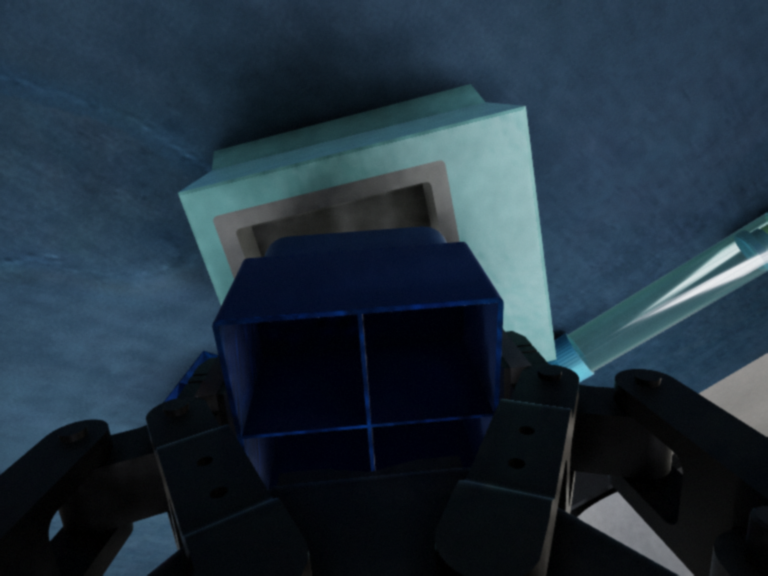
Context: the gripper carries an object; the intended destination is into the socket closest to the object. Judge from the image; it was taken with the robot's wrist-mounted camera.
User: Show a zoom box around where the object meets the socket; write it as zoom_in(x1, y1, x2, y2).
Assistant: zoom_in(100, 80, 500, 480)
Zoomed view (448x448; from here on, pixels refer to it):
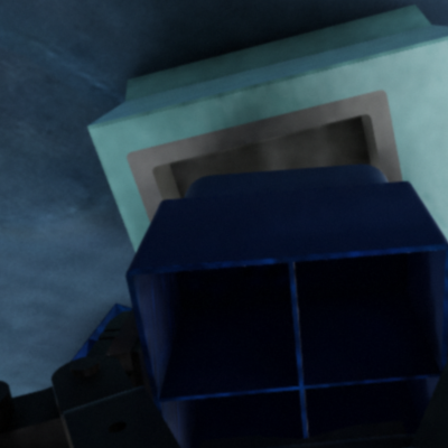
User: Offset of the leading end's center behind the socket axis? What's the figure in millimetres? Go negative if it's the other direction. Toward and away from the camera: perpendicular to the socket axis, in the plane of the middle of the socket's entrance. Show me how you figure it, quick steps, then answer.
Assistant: Leading end at (293, 261), socket at (288, 241)
Gap along the axis ≈ 4.3 mm
Pushed straight in, it lands at (292, 256)
Its miss has a component of 15.0 px away from the viewer
Scale that way ≈ 2.94 px/mm
Offset = 15.0 / 2.94 = 5.1 mm
Answer: 5.1
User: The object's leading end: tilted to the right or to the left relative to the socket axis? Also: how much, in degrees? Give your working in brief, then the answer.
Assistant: Leading end at (293, 261)
50 mm back along its center line: (299, 361)
If it were straight, that would be at (302, 350)
The difference has a component of 3.9 px to the left
At about 4.36 px/mm, that's 3.9 / 4.36 = 0.9 mm
Its back end leans asin(0.9 / 50) = 1° that way, so its leading end points to the right
Answer: right, 1°
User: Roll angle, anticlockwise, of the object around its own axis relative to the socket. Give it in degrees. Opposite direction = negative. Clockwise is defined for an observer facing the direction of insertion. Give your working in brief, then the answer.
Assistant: Across its leading end, its midline runs from (195, 269) to (389, 253)
Matched to the socket, that would run from (199, 283) to (387, 239)
So it's rolled about 10° clockwise
Answer: -10
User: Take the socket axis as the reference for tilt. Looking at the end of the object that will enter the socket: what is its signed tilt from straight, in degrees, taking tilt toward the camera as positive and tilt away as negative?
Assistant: 3°
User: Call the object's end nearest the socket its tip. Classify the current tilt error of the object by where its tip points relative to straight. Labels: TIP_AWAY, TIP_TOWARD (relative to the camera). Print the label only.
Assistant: TIP_TOWARD
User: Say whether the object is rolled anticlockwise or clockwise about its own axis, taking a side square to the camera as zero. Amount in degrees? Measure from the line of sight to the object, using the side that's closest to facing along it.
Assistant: anticlockwise, 1°
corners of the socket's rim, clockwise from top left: (151, 167), (370, 113), (408, 306), (216, 353)
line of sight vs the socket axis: 22°
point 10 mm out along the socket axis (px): (289, 254)
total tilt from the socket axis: 3°
